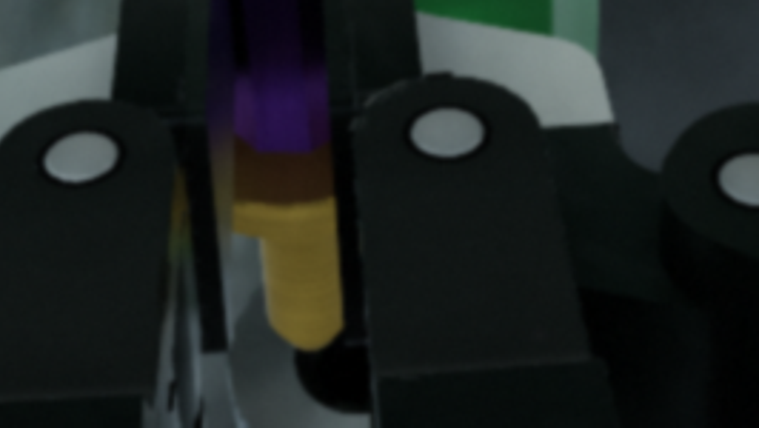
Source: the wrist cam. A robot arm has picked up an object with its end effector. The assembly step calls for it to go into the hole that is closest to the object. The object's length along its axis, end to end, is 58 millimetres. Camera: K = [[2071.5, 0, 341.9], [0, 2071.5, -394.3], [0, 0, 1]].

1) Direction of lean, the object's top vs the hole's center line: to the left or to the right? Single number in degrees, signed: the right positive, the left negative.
1
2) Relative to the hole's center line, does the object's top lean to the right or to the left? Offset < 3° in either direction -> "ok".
ok
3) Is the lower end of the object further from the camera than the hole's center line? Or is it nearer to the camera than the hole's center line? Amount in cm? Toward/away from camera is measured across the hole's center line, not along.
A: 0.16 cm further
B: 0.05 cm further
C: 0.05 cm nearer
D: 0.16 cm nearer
D
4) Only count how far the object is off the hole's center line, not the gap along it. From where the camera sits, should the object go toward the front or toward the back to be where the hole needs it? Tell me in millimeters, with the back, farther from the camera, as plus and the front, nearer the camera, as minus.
+1.6 mm
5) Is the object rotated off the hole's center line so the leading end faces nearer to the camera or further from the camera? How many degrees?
Nearer, 10°
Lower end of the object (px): (311, 331)
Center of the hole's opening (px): (358, 355)
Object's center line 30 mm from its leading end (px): (289, 91)
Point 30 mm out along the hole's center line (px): (338, 170)
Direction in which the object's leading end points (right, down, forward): [0.06, 0.88, 0.48]
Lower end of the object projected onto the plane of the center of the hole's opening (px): (316, 375)
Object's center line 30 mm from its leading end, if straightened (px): (286, 137)
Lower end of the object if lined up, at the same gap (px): (353, 311)
